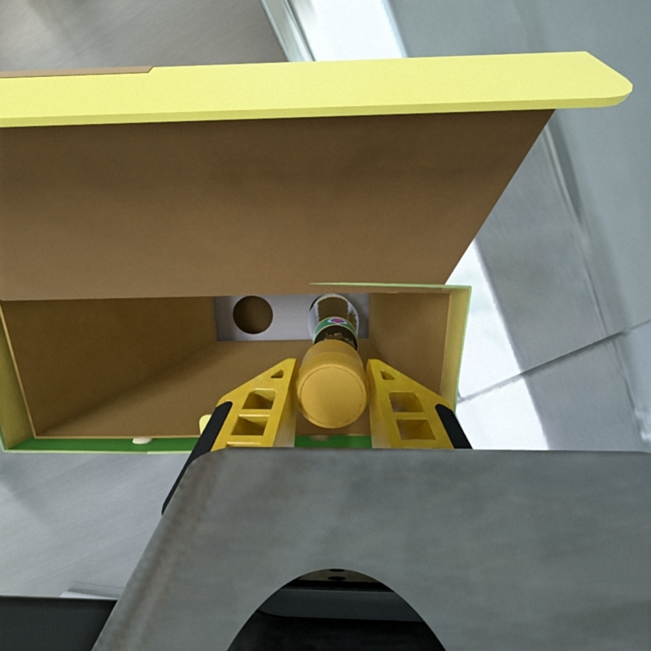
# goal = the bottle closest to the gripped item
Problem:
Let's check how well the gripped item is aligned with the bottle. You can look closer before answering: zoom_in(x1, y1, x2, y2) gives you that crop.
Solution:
zoom_in(270, 320, 370, 420)
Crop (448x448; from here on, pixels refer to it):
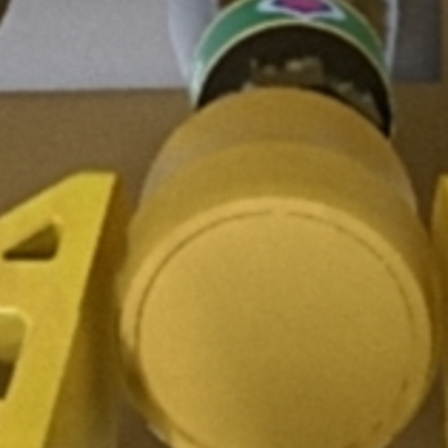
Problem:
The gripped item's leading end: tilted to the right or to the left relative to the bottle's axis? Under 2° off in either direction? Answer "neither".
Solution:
neither
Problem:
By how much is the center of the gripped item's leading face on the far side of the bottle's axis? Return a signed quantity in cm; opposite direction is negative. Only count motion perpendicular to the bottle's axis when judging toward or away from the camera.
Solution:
-0.27
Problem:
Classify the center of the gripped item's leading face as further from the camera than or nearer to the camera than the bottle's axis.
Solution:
Nearer
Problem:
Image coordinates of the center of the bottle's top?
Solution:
(299, 174)
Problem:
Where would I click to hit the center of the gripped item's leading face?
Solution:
(277, 217)
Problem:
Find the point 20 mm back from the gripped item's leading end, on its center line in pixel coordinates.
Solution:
(276, 283)
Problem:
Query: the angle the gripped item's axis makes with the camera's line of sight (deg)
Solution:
21
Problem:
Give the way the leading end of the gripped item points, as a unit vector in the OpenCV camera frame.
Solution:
[0.03, -0.19, 0.98]
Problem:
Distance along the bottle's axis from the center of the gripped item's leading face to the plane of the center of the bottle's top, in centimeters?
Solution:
2.50 cm
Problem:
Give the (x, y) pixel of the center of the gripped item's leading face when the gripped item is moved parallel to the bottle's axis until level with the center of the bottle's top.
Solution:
(275, 158)
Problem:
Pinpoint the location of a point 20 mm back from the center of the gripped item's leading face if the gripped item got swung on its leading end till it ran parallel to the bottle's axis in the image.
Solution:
(279, 281)
